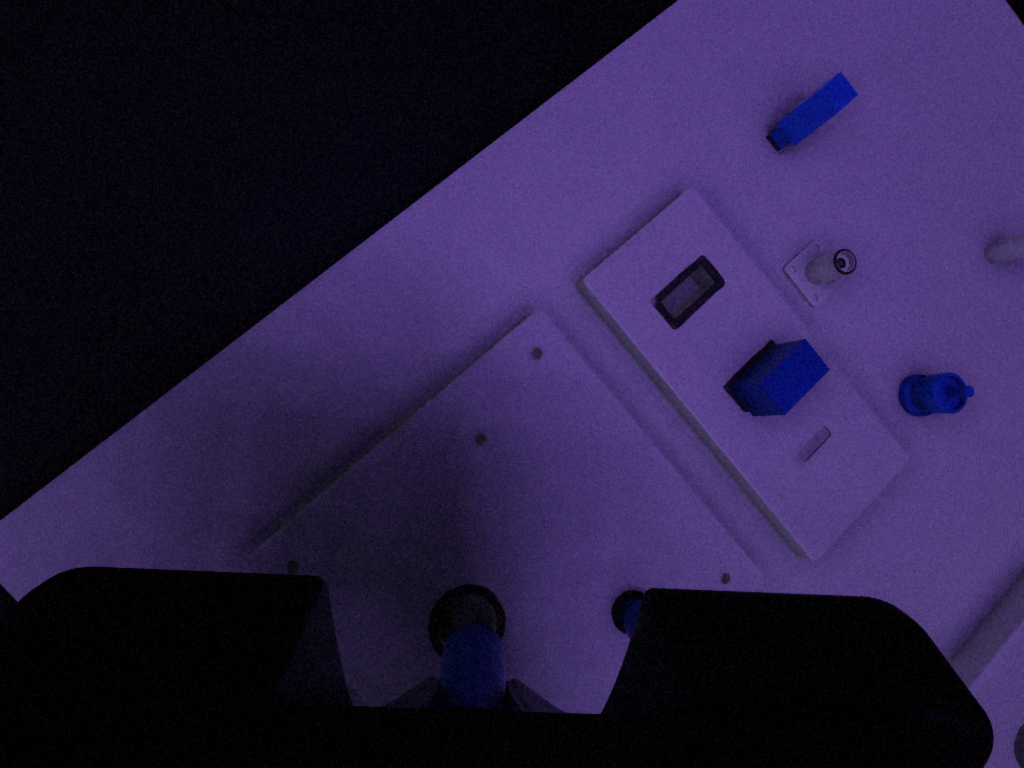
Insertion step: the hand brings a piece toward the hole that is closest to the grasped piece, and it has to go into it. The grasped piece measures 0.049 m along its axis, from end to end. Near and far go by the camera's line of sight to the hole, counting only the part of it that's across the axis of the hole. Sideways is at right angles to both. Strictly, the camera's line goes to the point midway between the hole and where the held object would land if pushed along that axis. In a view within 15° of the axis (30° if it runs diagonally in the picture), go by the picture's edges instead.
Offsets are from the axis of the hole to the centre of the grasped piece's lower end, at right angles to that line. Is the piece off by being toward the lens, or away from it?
Away from the lens, 4.5 mm.

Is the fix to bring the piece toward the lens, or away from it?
Toward the lens, 4.5 mm.

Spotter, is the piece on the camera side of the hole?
No

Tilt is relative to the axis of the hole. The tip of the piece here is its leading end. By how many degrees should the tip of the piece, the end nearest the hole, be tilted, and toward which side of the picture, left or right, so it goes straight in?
10° to the left

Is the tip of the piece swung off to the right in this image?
Yes.

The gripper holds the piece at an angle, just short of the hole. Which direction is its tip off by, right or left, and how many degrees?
Right, 10 degrees
